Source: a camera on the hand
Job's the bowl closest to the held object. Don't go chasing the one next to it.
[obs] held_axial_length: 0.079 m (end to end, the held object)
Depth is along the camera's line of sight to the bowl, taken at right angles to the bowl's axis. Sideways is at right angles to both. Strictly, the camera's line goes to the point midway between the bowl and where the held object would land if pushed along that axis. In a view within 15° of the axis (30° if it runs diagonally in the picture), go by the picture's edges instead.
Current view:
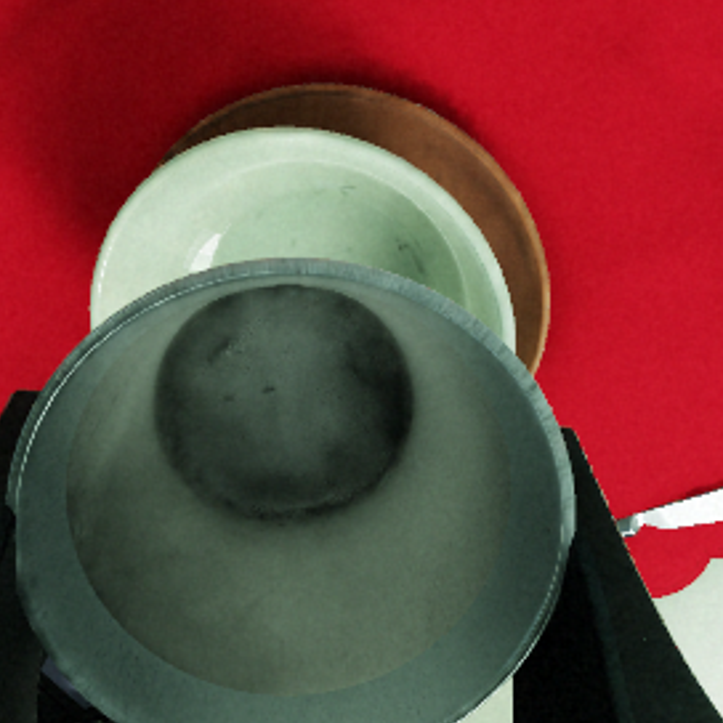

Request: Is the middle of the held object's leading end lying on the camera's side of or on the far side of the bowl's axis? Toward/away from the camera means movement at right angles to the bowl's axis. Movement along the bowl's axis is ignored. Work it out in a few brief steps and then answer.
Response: Leading end at (283, 404), bowl at (290, 351)
Gap along the axis ≈ 45.3 mm
Pushed straight in, it lands at (319, 327)
Its miss has a component of 34.1 px towards the camera
Scale that way ≈ 3.14 px/mm
Offset = 34.1 / 3.14 = 10.9 mm
=> Camera's side
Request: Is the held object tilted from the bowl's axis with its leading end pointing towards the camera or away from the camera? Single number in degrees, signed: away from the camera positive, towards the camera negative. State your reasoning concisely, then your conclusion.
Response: Leading end at (283, 404)
50 mm back along its center line: (288, 482)
If it were straight, that would be at (220, 540)
The difference has a component of 71.1 px towards the camera
At about 4.49 px/mm, that's 71.1 / 4.49 = 15.8 mm
Its tail end leans asin(15.8 / 50) = 18° that way, so its leading end points away from the camera
=> 18
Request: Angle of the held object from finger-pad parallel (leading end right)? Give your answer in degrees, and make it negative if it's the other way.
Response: 0
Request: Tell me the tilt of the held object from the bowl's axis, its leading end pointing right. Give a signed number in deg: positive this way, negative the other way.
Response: -7
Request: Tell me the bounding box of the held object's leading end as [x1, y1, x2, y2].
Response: [160, 279, 407, 518]
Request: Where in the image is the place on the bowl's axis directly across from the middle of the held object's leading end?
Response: (249, 430)
